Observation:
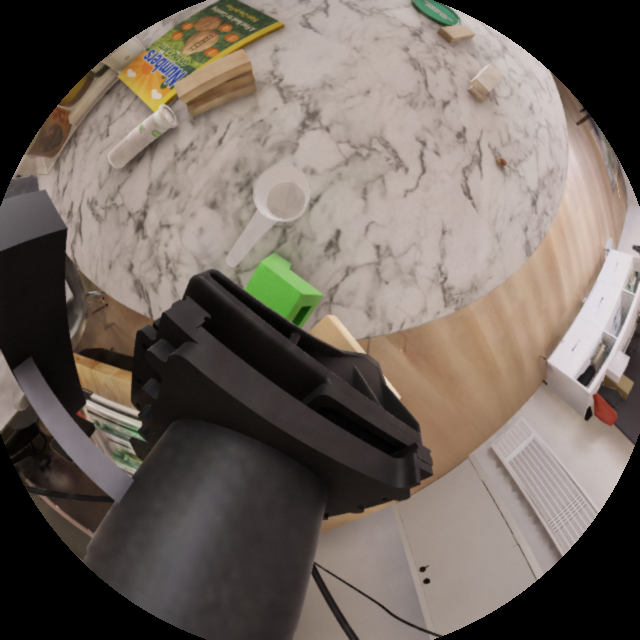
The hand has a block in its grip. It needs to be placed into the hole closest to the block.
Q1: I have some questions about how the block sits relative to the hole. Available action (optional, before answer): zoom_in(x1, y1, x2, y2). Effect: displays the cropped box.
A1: zoom_in(250, 270, 360, 380)
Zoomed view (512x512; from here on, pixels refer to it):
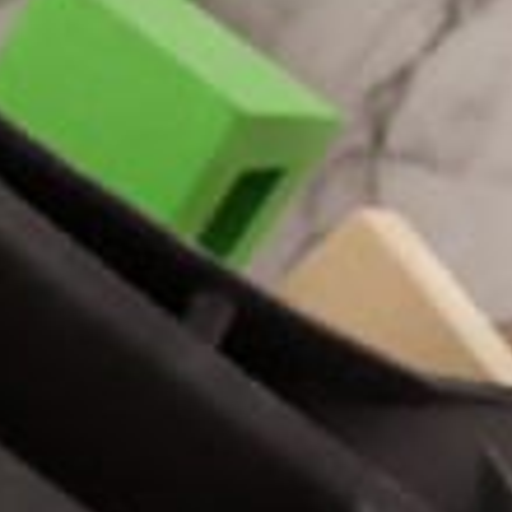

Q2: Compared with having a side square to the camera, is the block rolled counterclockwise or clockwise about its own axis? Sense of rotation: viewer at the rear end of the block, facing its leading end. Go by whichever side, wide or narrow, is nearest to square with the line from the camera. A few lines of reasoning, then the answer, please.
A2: Across its leading end, its midline runs from (270, 314) to (378, 207)
Square to the camera, that would run from (259, 311) to (387, 212)
So it's rolled about 21° counterclockwise
=> counterclockwise

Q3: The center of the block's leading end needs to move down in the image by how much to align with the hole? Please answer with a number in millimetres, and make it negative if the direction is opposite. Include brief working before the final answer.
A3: Leading end at (323, 262), hole at (216, 243)
Gap along the axis ≈ 15.9 mm
Pushed straight in, it lands at (245, 200)
Its miss has a component of 51.8 px up in the image
Scale that way ≈ 6.31 px/mm
Offset = 51.8 / 6.31 = 8.2 mm
=> 8.2

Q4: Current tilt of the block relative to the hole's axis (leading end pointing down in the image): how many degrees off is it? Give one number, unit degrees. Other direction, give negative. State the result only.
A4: -13

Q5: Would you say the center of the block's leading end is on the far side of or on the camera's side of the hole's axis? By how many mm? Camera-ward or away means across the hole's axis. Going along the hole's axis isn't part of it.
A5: Hard to tell from this view: somewhere between 4.0 mm to the camera's side and 8.0 mm to the far side. I'd look again from closer, or from another side.

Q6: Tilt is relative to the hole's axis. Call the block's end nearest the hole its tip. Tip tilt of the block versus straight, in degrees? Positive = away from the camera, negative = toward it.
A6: +7°

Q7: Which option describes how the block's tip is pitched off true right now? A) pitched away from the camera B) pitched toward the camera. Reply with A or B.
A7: A
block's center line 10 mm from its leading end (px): (361, 311)
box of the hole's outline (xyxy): [141, 167, 288, 323]
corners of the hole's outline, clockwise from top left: (242, 170), (288, 167), (194, 306), (141, 323)
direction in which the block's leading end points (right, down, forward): [-0.58, -0.74, 0.33]
